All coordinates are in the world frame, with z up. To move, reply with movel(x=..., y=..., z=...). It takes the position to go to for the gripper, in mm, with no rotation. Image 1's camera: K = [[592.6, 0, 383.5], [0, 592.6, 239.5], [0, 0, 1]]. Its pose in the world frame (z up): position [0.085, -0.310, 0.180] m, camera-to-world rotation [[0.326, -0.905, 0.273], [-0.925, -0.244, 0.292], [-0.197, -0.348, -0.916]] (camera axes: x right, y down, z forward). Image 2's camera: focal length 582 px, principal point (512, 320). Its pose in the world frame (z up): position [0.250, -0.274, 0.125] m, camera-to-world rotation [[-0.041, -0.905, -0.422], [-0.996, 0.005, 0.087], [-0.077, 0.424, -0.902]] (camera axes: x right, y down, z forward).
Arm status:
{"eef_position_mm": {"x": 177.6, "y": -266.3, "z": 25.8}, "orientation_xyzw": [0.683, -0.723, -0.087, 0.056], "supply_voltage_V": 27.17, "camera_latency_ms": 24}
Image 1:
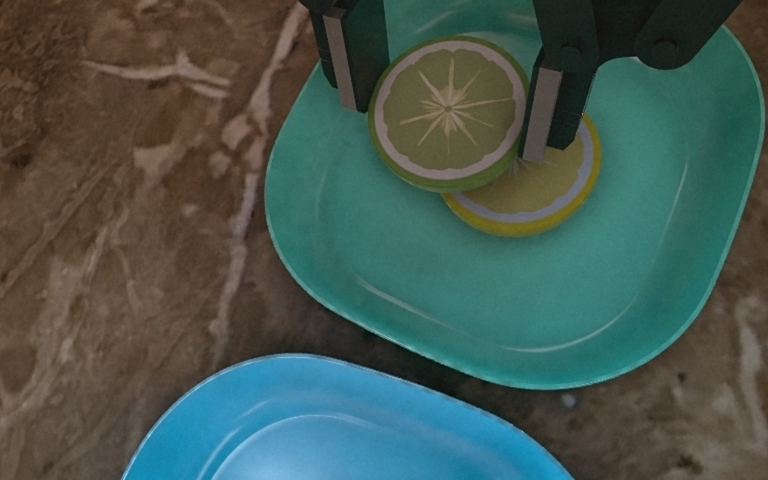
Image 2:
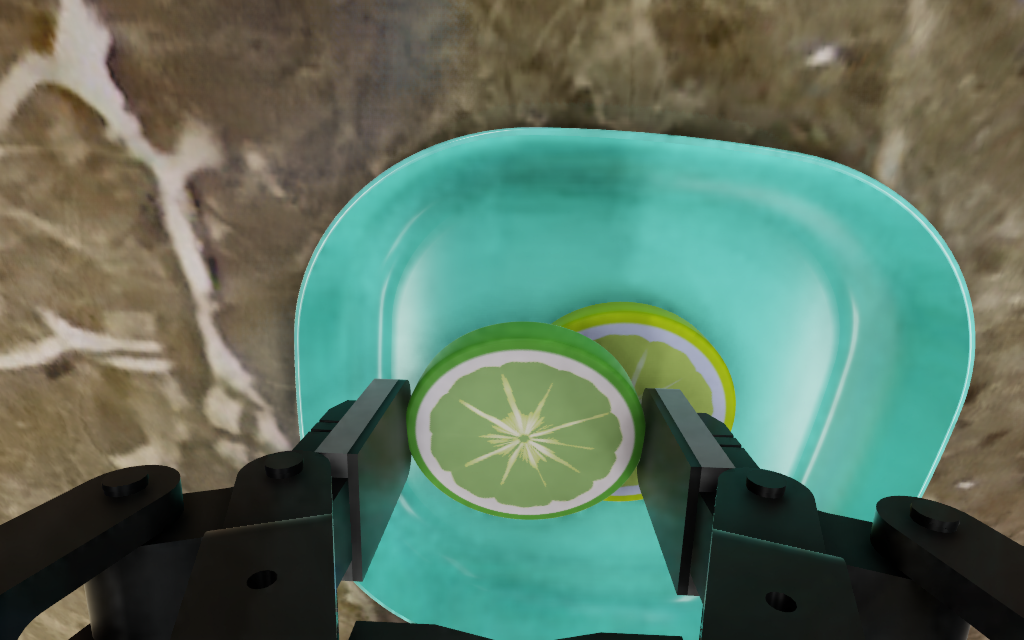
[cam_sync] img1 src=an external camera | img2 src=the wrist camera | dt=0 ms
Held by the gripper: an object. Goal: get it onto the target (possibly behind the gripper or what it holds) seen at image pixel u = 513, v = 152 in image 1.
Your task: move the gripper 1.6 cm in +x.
movel(x=193.6, y=-266.3, z=25.8)
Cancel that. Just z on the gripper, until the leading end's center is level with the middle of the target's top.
movel(x=177.6, y=-266.3, z=20.7)
